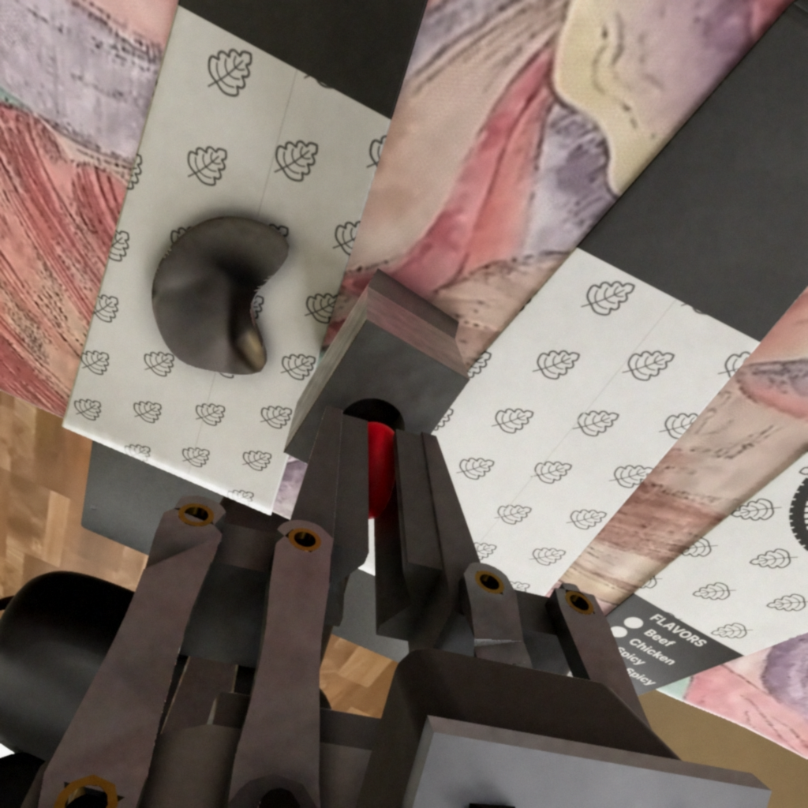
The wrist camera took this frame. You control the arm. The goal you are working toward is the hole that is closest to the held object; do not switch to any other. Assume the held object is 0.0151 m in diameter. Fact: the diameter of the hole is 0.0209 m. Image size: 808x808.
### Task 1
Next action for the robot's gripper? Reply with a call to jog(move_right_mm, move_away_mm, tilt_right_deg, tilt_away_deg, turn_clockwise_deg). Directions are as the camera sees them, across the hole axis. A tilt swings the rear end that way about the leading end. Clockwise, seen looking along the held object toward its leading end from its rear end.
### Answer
jog(-0.4, 0.6, 1, -7, 0)
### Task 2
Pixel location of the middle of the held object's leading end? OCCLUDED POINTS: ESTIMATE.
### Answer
(372, 442)
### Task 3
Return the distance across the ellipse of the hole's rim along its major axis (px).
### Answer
67
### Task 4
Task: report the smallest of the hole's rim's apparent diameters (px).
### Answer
60
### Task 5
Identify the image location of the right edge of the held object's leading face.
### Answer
(398, 442)
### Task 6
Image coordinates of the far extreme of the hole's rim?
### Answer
(371, 458)
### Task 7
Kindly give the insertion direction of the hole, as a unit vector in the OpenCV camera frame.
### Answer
[-0.04, -0.42, 0.91]
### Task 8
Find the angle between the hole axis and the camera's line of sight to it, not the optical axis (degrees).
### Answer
27
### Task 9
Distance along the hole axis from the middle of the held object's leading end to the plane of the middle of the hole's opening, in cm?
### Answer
1.00 cm
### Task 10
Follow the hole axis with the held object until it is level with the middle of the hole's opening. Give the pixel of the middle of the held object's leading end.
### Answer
(372, 427)
